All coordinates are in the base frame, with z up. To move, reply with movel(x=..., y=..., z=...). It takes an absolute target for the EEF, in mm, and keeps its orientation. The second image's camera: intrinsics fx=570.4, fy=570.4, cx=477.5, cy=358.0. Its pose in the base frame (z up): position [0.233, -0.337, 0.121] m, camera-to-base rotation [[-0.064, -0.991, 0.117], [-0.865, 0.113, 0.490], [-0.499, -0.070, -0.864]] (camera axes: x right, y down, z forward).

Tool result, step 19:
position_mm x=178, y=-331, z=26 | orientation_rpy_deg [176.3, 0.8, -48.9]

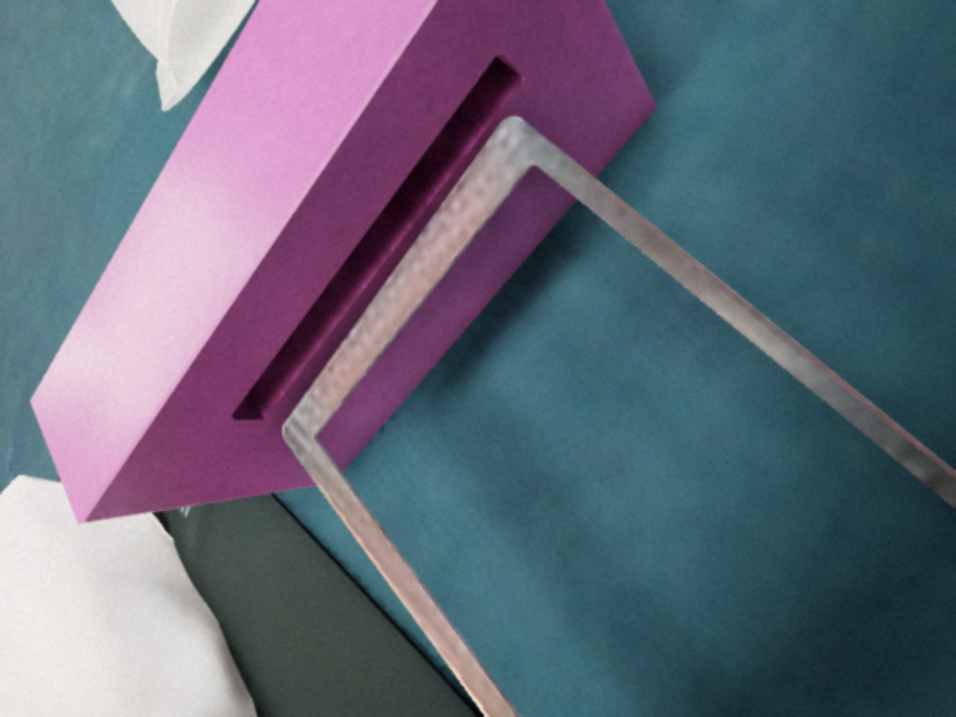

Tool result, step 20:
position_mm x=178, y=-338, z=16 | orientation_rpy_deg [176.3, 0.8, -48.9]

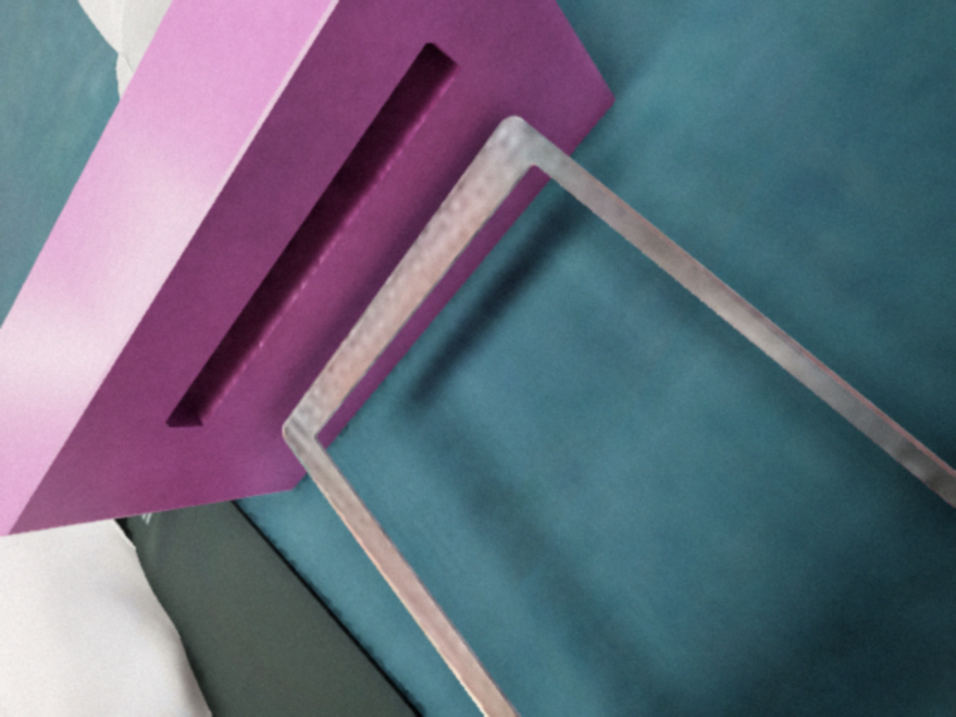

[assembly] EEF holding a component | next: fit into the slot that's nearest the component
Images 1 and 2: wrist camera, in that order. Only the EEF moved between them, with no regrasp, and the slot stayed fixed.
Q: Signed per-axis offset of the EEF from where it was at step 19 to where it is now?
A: x=0, y=-7, z=-10
